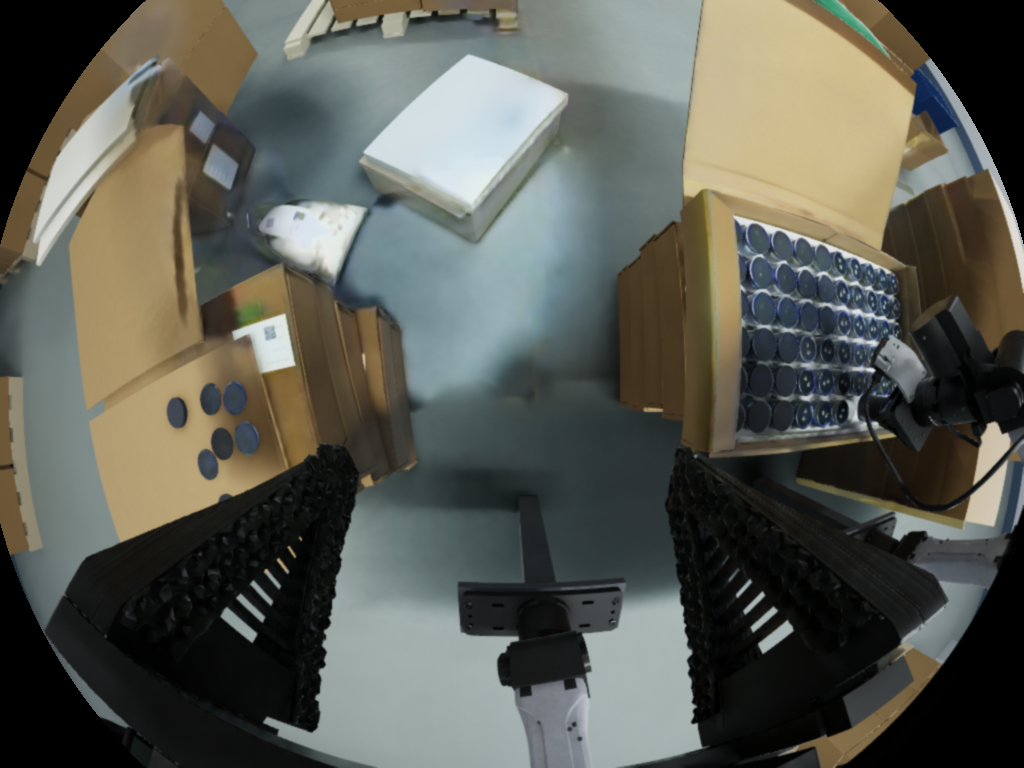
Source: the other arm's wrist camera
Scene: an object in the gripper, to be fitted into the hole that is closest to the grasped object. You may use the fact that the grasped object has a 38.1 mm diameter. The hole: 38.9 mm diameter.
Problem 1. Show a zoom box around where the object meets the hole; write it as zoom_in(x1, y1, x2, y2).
zoom_in(790, 350, 890, 450)
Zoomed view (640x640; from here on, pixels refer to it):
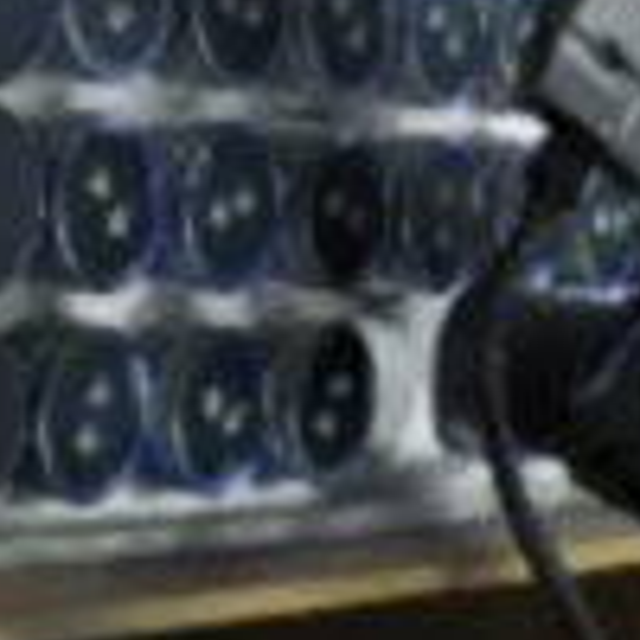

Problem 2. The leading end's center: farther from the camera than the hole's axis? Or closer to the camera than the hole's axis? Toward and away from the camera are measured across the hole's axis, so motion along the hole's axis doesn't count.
farther

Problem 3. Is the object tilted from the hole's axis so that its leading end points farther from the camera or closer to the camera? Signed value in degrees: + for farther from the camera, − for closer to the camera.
6

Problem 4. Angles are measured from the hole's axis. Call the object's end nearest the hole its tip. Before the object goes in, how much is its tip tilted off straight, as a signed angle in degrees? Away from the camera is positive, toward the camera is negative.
+6°

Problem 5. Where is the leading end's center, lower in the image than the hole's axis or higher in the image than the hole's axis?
higher

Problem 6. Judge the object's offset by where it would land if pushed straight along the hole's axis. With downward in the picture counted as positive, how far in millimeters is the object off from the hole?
-11 mm

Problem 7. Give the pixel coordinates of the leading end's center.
(474, 357)

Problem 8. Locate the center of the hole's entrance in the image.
(377, 389)

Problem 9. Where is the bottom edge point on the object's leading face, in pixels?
(461, 436)

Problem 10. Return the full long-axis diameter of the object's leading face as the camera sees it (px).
161 px

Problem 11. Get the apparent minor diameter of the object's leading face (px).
88 px

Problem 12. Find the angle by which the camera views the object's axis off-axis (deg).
50°

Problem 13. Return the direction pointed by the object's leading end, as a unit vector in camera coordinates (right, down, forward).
[0.10, -0.09, 0.99]

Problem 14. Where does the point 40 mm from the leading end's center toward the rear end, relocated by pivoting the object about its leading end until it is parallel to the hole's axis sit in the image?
(596, 376)
